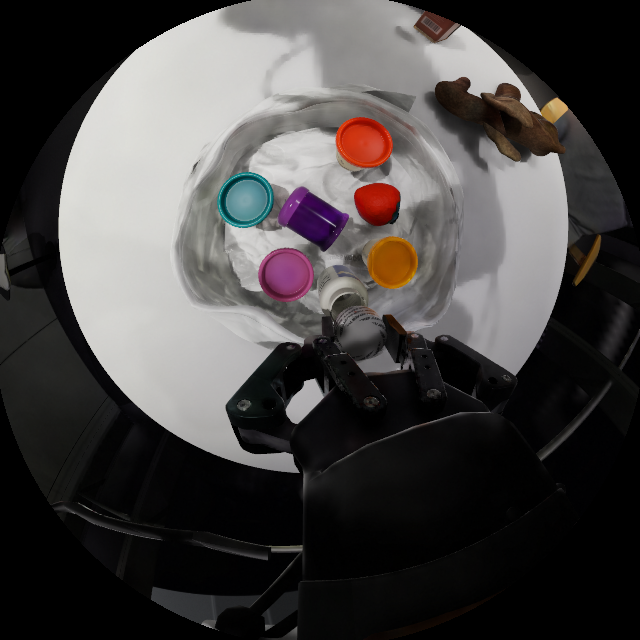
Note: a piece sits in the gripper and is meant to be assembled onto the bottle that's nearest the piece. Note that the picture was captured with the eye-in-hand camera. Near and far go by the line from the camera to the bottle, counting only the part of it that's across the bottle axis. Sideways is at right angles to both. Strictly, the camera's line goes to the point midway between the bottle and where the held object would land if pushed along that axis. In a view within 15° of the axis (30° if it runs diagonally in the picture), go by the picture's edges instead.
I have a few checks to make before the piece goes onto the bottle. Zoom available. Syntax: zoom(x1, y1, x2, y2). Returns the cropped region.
zoom(300, 280, 400, 380)
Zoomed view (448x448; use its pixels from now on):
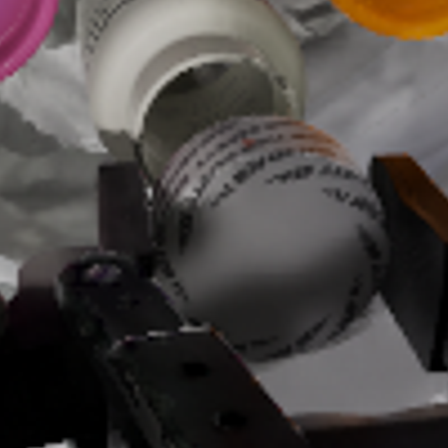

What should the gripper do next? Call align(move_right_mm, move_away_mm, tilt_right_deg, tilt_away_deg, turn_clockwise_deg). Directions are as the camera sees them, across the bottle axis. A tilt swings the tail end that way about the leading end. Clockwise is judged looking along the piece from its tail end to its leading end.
align(-0.1, -6.7, 2, 0, 0)

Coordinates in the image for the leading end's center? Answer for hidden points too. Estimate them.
(254, 211)

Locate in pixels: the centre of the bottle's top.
(219, 136)

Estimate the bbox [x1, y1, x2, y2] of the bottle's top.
[132, 53, 303, 214]

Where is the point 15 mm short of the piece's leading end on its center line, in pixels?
(270, 256)

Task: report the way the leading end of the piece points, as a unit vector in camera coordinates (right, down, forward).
[-0.03, -0.45, 0.89]

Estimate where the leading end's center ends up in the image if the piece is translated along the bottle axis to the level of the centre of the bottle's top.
(233, 165)
